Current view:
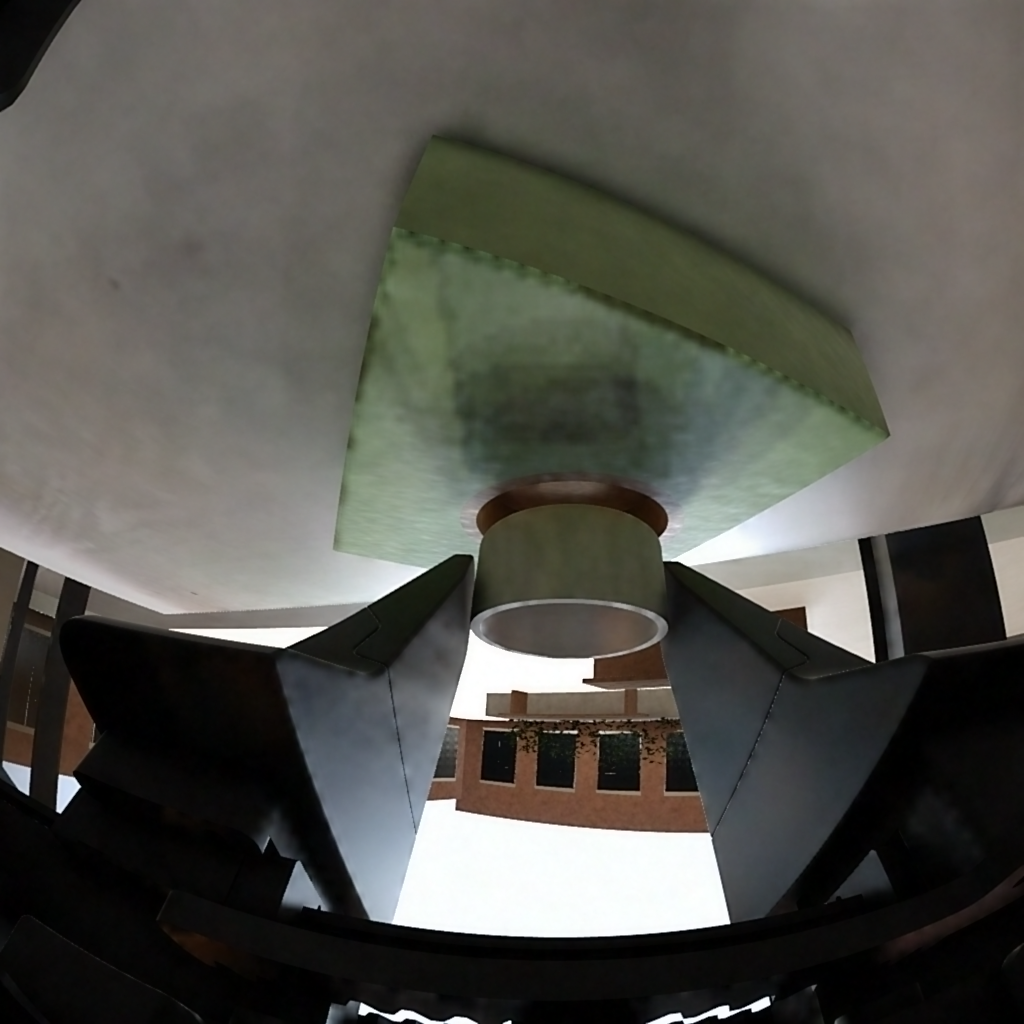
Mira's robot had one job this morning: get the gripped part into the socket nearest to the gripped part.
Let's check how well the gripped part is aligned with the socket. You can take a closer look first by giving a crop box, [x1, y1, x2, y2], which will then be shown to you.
[370, 390, 760, 780]
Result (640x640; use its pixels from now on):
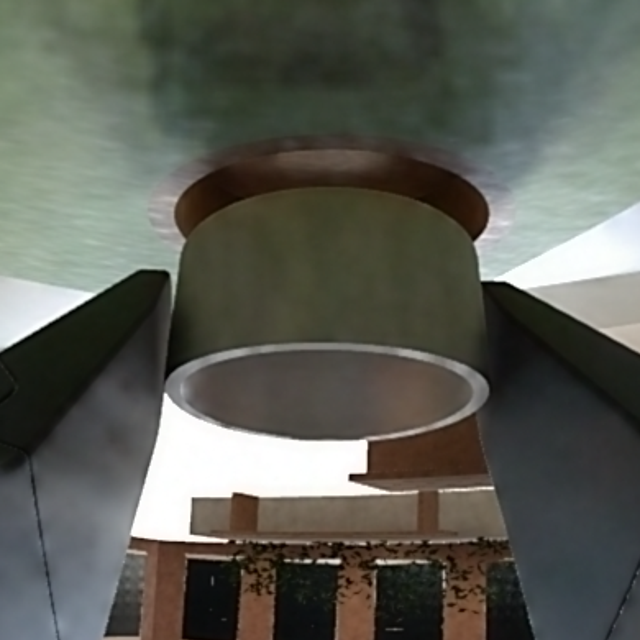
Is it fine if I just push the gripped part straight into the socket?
Not yet. Tilt the gripped part's tail end 5° away from the camera, pivoting on its leading end. Then push it straight in.
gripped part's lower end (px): [329, 256]
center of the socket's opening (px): [332, 227]
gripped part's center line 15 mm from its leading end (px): [327, 367]
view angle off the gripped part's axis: 63°
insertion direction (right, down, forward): [0.06, -0.90, 0.42]
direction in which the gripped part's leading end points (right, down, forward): [0.07, -0.86, 0.50]
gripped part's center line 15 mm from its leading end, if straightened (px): [327, 370]
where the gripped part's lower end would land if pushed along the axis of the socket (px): [330, 227]
